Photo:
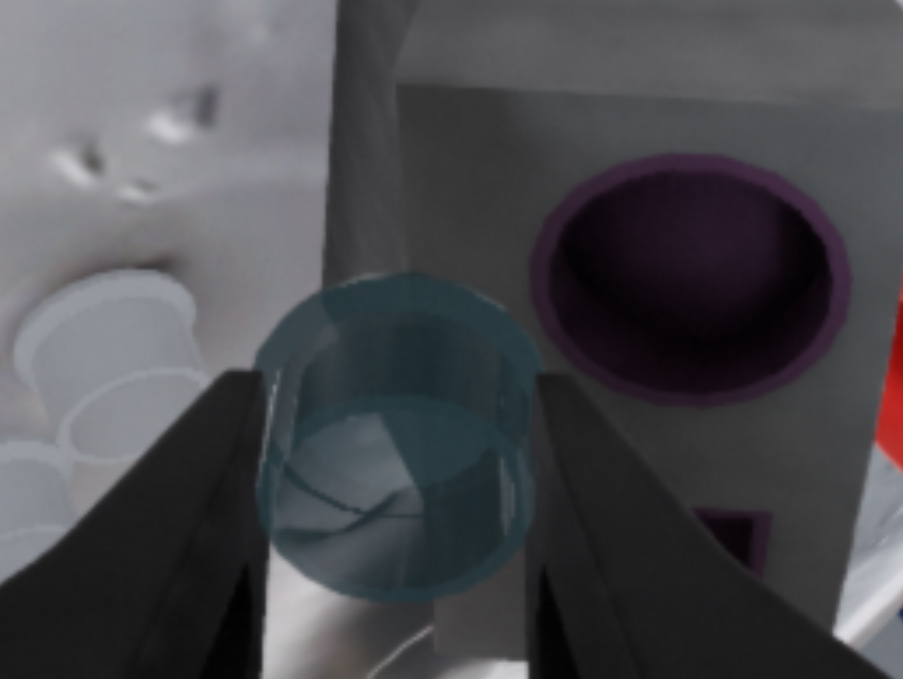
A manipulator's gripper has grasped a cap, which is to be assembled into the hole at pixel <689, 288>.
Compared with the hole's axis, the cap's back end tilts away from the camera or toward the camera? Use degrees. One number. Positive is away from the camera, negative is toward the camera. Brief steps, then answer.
If it were straight, the cap would be seen about 45° from end-on
It's seen about 36° from end-on
Its back end leans 45 - 36 = 9° toward the camera, so its leading end points away from the camera
=> -9
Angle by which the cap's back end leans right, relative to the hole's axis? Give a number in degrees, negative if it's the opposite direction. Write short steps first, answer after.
Leading end at [399, 393]
10 mm back along its center line: [396, 477]
If it were straight, that would be at [371, 487]
The difference has a component of 23.7 px right
At about 14.06 px/mm, that's 23.7 / 14.06 = 1.7 mm
Its back end leans asin(1.7 / 10) = 10° that way, so its leading end points left
=> 10
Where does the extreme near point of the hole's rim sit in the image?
[718, 171]
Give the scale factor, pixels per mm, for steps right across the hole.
11.8
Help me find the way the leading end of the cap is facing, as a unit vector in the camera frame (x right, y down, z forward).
[0.03, -0.45, 0.89]
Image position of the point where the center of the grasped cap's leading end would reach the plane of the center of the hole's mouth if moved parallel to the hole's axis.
[440, 256]
